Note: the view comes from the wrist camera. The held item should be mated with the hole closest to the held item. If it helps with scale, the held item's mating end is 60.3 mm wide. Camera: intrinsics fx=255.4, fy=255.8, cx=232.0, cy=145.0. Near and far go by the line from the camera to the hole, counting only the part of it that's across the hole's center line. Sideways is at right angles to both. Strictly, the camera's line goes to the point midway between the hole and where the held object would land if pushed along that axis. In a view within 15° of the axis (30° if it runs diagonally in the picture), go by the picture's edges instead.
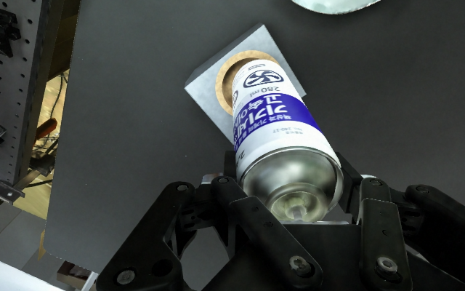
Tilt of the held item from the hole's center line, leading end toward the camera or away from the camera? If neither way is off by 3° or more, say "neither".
neither

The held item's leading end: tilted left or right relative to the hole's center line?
Right

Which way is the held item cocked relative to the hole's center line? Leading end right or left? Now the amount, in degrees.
Right, 5°
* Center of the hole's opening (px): (250, 87)
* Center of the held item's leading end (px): (259, 86)
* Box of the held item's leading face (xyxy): [233, 59, 286, 110]
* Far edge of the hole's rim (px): (263, 110)
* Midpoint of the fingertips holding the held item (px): (278, 160)
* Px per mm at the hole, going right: 0.9
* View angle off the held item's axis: 21°
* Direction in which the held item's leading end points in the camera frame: [-0.01, -0.54, 0.84]

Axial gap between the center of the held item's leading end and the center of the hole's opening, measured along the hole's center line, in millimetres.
Unclear from this far: roughly 0 to 24 mm. A closer look would help.
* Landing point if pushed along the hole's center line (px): (258, 84)
